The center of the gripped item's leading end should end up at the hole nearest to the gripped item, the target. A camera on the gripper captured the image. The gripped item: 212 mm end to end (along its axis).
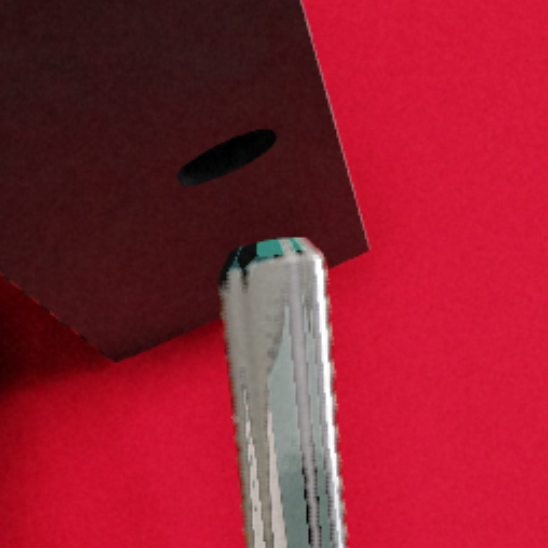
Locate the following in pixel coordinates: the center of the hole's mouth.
(226, 158)
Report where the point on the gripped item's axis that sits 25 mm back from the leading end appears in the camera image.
(289, 504)
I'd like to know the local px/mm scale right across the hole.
9.4
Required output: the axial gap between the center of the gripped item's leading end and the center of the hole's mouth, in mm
15 mm
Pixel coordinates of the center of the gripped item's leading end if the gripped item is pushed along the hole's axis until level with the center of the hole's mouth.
(222, 118)
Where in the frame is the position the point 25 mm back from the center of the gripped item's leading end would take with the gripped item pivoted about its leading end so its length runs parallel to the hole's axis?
(358, 483)
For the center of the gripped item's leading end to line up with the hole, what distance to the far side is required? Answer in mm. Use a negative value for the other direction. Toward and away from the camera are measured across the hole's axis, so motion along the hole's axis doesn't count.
6
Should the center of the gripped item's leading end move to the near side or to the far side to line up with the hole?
Far side
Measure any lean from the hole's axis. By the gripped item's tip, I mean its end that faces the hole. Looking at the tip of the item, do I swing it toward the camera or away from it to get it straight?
Away
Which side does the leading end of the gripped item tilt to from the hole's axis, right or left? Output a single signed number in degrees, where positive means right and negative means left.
15
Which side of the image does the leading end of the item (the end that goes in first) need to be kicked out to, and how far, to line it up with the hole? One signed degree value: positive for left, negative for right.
15°
